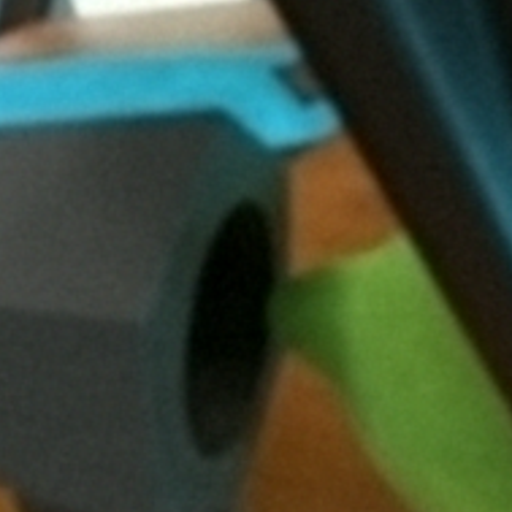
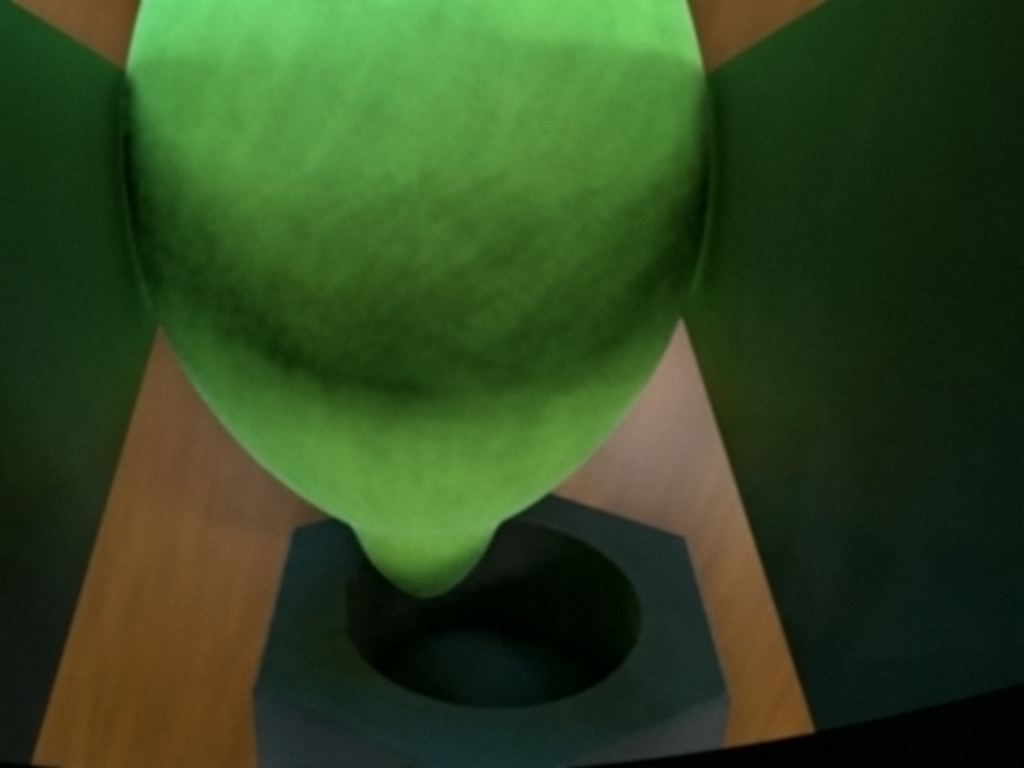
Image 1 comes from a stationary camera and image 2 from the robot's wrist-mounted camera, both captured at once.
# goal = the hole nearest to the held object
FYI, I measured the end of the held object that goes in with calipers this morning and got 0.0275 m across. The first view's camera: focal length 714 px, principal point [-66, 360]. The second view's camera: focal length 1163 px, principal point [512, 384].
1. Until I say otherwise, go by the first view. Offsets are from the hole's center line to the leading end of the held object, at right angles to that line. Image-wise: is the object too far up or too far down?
Too far up

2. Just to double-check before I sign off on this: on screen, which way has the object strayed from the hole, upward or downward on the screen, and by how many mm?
Upward, 3.6 mm

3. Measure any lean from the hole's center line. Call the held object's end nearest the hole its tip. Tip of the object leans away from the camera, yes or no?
No

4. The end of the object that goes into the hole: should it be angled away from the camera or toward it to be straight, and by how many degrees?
Away from the camera, 6°

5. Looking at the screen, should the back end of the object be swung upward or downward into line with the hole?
upward

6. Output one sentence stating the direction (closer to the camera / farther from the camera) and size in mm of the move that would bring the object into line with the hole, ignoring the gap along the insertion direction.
Move it 5.2 mm closer to the camera.

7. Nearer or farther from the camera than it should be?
farther
